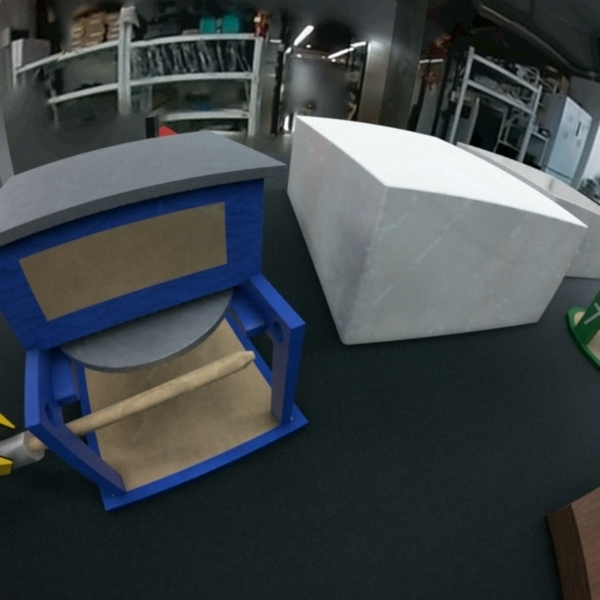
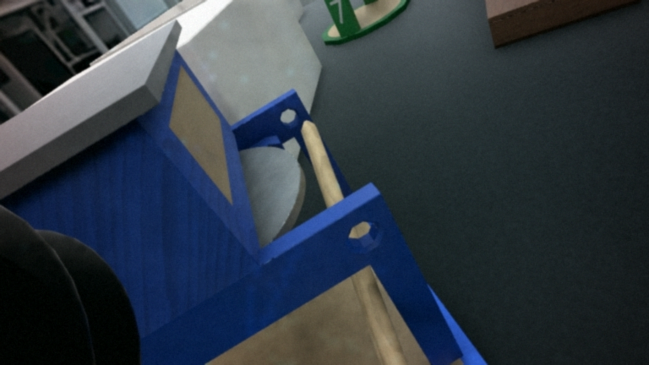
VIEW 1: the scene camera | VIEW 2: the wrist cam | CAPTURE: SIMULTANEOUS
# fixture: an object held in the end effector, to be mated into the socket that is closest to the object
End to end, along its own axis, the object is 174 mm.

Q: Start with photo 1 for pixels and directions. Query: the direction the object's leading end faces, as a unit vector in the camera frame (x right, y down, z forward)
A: [0.90, -0.40, 0.19]
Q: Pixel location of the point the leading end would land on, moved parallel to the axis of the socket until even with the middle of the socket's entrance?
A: (284, 341)
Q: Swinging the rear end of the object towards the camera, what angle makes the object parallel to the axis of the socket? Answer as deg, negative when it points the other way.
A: 16.9
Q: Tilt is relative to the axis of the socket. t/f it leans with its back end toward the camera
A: false
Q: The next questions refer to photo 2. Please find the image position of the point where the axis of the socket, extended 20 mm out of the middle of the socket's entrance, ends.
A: (297, 130)
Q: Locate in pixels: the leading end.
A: (306, 122)
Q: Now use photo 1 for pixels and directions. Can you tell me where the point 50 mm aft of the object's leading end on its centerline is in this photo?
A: (157, 396)
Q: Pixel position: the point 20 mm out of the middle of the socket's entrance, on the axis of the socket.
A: (239, 346)
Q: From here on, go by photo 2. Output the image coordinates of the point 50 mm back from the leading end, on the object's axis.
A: (330, 188)
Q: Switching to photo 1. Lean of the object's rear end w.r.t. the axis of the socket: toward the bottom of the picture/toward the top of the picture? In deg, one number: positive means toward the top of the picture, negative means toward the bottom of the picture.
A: -1.9
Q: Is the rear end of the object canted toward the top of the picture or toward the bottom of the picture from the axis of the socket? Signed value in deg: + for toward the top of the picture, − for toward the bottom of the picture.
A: -1.9
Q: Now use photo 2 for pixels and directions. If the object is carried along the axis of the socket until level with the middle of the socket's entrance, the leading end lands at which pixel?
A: (300, 113)
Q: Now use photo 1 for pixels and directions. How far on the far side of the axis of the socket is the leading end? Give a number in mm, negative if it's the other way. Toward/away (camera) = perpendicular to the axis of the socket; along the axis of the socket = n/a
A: -3.1
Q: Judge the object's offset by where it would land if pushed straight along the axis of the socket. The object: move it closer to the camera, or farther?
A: Farther
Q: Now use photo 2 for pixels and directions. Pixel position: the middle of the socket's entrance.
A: (289, 118)
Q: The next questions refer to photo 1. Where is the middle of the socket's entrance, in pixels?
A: (277, 331)
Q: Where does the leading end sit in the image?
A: (254, 354)
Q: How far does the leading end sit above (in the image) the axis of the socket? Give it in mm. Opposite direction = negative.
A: -5.8
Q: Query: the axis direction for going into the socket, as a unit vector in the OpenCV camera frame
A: [0.83, -0.31, 0.46]
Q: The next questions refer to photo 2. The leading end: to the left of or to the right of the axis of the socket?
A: Right
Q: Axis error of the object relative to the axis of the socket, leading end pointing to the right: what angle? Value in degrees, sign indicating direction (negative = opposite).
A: 1.1
